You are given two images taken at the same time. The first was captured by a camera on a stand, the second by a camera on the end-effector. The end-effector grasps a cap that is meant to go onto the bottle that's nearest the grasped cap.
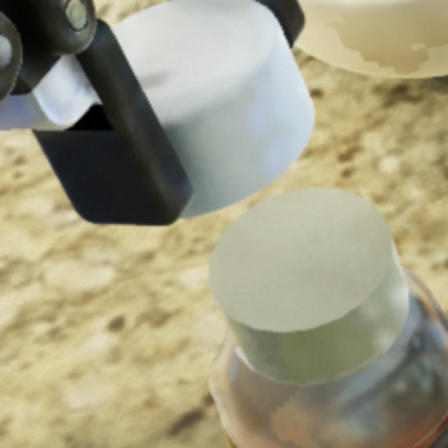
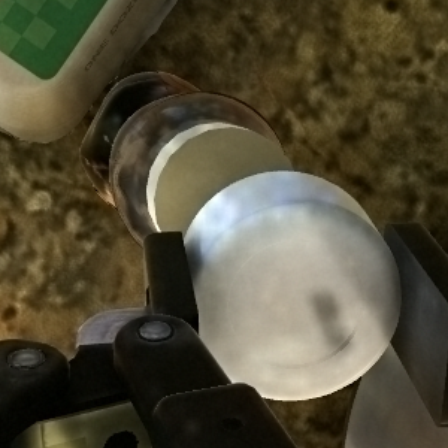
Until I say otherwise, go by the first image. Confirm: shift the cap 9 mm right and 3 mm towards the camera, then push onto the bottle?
Not yet. Swing the cap's tail end 9 deg towards the camera, pivoting on its leading end. Then make that move, and slide it straight on.
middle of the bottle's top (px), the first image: (299, 256)
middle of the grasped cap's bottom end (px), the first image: (203, 143)
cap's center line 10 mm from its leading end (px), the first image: (185, 99)
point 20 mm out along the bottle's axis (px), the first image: (273, 185)
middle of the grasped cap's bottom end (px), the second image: (279, 269)
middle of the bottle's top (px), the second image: (227, 201)
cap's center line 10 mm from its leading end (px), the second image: (287, 287)
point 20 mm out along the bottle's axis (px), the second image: (246, 216)
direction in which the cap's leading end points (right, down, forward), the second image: [-0.02, -0.24, 0.97]
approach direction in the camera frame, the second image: [-0.12, -0.13, 0.99]
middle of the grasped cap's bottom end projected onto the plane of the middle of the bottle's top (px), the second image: (243, 237)
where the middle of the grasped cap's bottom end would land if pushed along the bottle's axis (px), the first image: (249, 264)
